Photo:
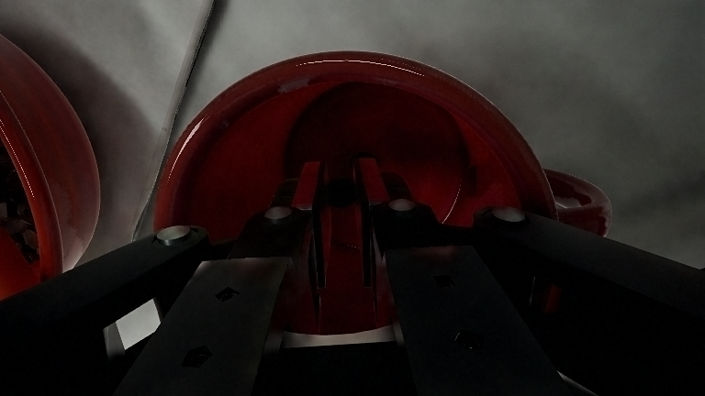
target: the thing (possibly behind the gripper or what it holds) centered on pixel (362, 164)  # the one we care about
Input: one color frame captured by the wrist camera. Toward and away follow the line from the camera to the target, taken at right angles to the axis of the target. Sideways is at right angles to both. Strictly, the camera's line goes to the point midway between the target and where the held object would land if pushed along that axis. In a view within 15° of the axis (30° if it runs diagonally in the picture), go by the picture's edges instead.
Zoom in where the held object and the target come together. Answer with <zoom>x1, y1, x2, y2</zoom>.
<zoom>310, 120, 410, 220</zoom>
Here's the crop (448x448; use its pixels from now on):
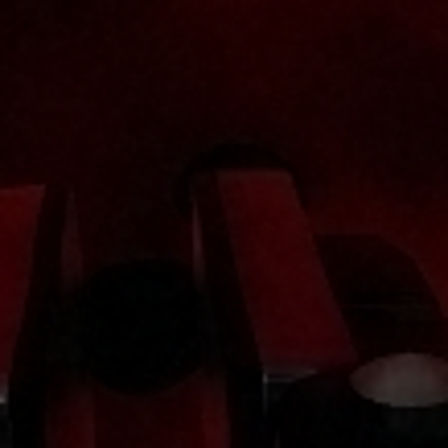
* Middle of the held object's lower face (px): (146, 317)
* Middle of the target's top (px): (232, 200)
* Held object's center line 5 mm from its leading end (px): (140, 329)
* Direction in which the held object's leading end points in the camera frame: [0.05, -0.18, 0.98]
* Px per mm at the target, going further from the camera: 10.8
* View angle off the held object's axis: 10.3°
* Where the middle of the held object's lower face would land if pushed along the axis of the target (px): (207, 192)
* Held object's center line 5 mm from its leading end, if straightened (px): (134, 341)

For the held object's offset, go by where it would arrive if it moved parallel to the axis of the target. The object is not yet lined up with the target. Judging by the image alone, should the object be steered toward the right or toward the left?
Toward the right

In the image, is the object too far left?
Yes

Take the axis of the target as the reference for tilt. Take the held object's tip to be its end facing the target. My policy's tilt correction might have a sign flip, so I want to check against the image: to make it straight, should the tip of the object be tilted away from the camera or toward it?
The tip should be tilted toward the camera.
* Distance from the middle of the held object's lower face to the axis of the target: 2.3 mm
